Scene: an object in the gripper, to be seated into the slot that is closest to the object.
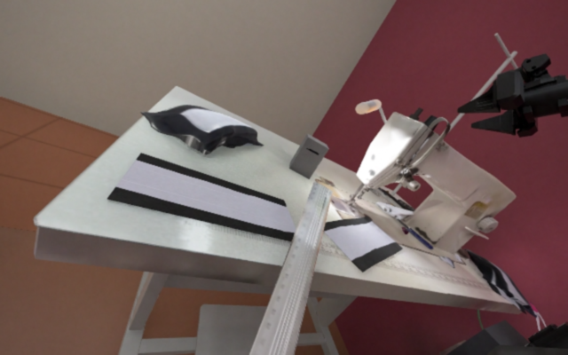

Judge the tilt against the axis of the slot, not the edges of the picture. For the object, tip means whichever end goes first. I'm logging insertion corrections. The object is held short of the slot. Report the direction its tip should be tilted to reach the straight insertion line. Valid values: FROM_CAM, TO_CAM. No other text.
FROM_CAM

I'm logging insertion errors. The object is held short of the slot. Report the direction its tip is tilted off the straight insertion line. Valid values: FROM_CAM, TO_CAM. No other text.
TO_CAM

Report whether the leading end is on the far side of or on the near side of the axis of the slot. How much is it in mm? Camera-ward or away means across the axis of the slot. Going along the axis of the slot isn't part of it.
Hard to tell from this view: somewhere between 9 mm to the near side and 2 mm to the far side. A closer look or another angle would help.

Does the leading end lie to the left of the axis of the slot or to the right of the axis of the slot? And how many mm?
Unclear from this view: somewhere between 2 mm left and 8 mm right. A closer look or another angle would help.

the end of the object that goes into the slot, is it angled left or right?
right

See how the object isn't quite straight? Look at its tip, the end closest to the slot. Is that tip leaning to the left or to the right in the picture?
Right

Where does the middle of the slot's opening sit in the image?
(312, 151)

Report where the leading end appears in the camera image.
(323, 186)

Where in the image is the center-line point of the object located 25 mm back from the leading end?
(320, 197)

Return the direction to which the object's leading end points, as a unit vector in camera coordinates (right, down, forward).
[0.32, -0.55, 0.77]

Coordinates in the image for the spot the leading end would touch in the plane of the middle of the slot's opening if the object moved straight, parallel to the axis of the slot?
(313, 149)

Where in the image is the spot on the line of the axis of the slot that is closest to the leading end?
(323, 188)
